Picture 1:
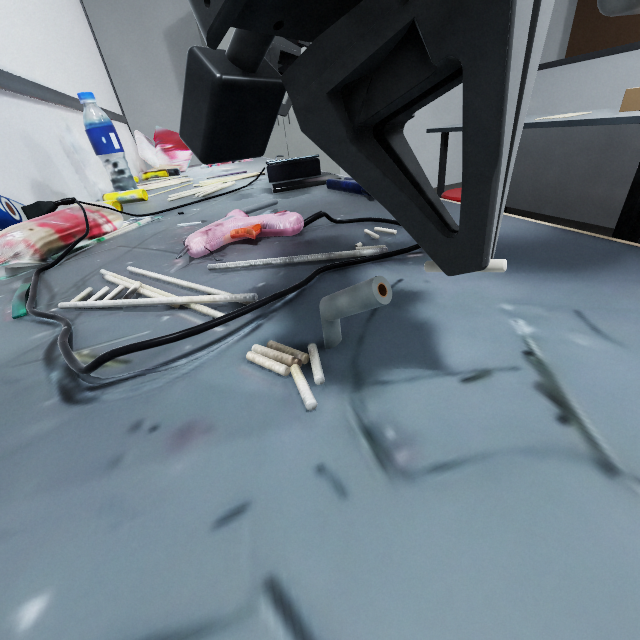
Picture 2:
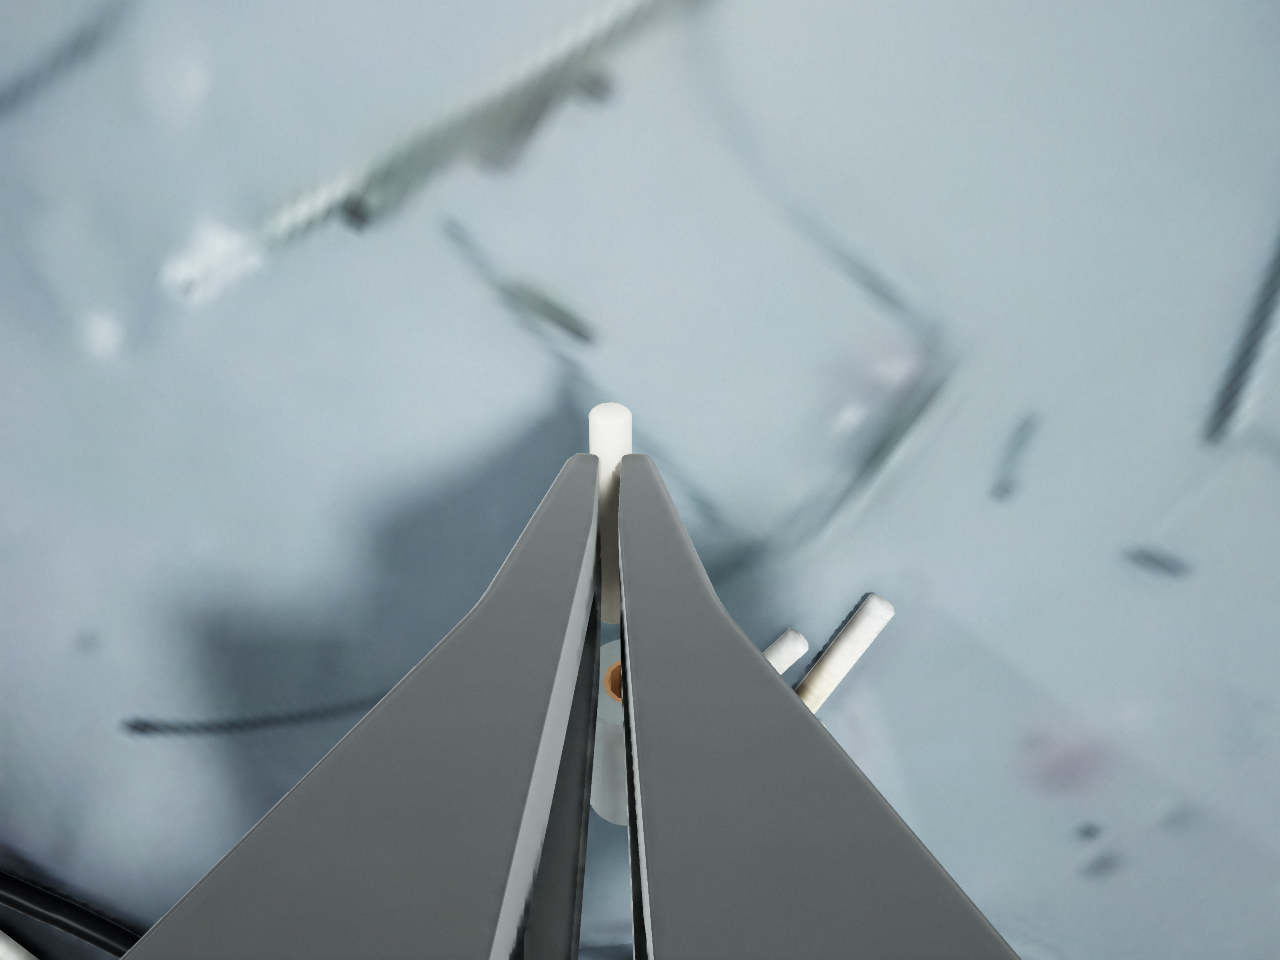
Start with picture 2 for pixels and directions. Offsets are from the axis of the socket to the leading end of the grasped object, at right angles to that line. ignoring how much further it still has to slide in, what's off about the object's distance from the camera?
it's too close

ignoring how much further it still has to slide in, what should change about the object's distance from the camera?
make it farther

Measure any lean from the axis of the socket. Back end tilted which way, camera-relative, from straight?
Away from the camera.

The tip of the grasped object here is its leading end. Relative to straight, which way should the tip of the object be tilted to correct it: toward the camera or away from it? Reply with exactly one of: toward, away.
away

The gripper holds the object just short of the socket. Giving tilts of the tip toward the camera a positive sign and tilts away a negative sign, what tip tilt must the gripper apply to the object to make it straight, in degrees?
-19.6°

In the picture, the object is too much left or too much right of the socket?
Too much left

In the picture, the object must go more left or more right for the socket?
More right

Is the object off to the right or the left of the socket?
It's off to the left.
